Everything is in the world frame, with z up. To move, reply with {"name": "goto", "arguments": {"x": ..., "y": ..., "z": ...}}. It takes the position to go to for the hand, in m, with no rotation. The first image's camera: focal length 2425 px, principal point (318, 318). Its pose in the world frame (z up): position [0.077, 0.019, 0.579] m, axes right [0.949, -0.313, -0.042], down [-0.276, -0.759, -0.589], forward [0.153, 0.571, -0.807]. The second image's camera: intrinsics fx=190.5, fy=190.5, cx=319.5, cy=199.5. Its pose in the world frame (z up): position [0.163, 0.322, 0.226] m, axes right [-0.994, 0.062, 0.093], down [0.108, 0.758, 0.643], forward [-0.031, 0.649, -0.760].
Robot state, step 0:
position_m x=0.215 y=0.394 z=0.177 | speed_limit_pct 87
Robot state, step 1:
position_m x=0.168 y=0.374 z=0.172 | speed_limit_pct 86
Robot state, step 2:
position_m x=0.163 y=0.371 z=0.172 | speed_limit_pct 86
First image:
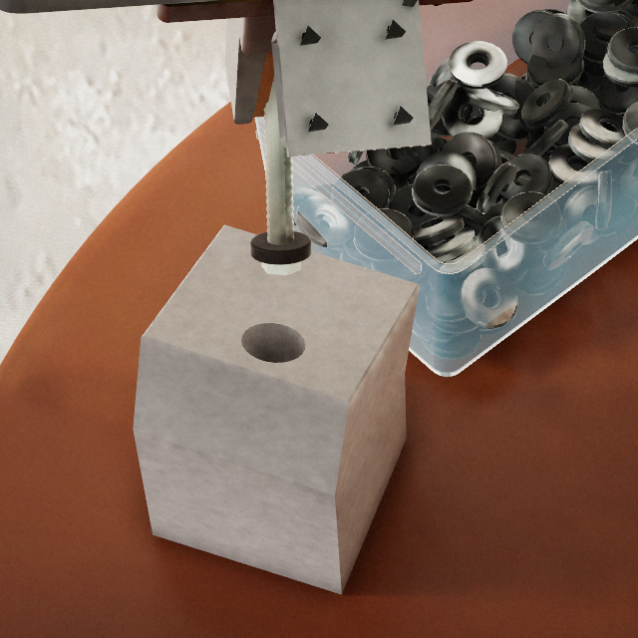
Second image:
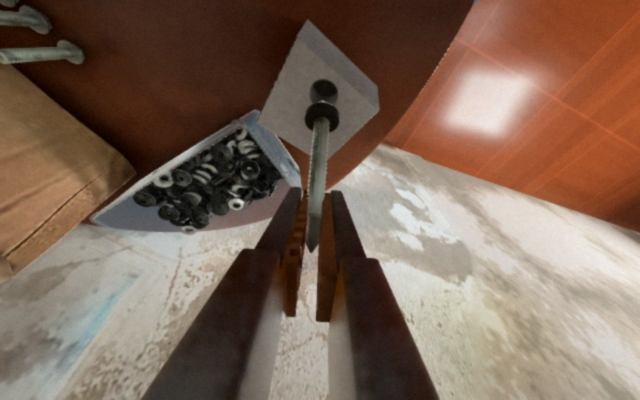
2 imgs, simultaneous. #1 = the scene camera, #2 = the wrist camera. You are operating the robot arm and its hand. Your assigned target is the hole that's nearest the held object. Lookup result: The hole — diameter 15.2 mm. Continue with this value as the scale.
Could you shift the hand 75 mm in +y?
{"name": "goto", "arguments": {"x": 0.163, "y": 0.446, "z": 0.172}}
